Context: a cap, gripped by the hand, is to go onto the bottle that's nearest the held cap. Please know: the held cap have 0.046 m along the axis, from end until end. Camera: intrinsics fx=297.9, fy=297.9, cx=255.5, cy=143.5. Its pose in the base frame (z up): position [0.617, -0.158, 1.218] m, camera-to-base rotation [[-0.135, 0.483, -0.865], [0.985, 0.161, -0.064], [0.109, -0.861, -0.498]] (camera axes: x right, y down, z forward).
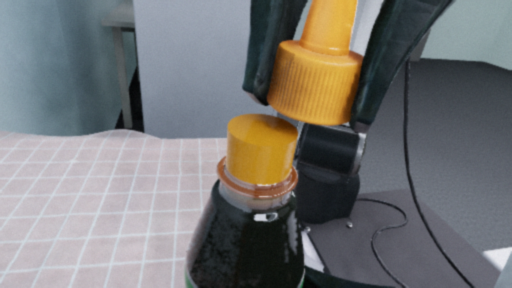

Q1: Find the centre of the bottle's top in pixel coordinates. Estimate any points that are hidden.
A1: (263, 128)
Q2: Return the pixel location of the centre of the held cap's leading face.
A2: (309, 105)
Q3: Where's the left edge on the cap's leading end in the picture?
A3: (266, 97)
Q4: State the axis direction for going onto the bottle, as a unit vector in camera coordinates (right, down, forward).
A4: [-0.11, 0.86, 0.50]
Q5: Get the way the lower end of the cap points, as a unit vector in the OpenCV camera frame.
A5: [-0.14, 0.86, 0.49]
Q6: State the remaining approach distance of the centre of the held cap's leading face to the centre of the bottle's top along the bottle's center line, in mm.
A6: 8.2 mm
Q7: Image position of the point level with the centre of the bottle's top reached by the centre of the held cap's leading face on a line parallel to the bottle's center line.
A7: (305, 126)
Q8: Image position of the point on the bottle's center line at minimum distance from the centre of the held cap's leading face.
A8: (265, 107)
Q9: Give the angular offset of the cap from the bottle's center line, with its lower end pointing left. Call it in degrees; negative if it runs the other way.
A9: 2
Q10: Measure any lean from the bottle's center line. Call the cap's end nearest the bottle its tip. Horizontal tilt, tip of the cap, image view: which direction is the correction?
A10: Right
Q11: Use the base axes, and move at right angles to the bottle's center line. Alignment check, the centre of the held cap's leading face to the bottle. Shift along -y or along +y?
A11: -y
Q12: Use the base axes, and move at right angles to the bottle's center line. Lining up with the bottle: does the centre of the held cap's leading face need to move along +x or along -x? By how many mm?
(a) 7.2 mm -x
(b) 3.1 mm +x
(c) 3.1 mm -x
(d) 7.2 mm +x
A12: d
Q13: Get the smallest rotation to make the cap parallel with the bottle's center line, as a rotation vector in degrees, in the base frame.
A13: [2, 0, 0]
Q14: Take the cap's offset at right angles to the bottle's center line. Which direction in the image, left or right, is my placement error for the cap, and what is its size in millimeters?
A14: Right, 15.1 mm
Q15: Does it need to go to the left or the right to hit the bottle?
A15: left
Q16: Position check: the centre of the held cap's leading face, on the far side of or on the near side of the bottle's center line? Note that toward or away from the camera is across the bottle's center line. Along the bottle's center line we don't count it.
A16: far side
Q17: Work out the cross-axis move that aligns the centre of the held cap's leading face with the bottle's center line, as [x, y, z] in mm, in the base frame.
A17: [7.2, -15.2, 0.0]
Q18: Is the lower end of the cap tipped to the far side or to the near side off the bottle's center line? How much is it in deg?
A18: 0°
